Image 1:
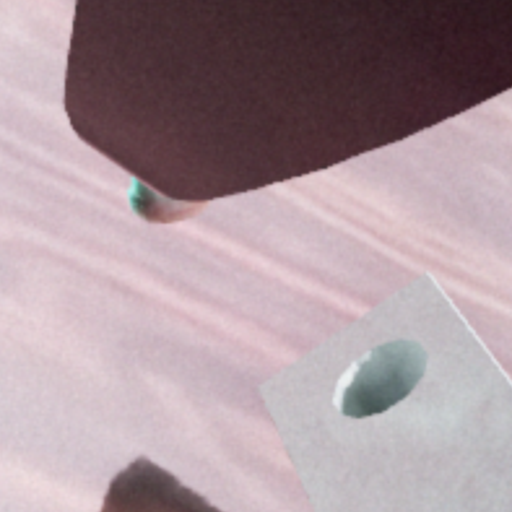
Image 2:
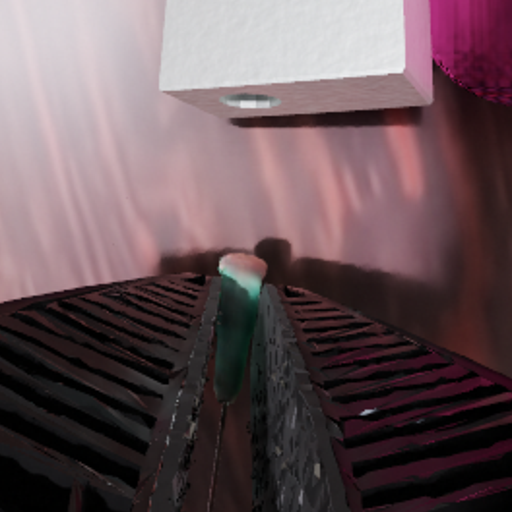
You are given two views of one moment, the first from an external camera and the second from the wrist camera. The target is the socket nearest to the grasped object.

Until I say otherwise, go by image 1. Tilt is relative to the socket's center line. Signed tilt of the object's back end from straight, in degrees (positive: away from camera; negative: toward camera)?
-10°
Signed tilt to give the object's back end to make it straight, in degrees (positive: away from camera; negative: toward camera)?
+10°
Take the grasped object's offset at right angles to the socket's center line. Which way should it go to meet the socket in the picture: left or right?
Right
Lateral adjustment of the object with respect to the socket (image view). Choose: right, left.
Right
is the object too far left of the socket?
yes
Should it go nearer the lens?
Yes
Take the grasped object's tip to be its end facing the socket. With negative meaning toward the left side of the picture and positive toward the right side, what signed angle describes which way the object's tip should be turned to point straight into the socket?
+25°
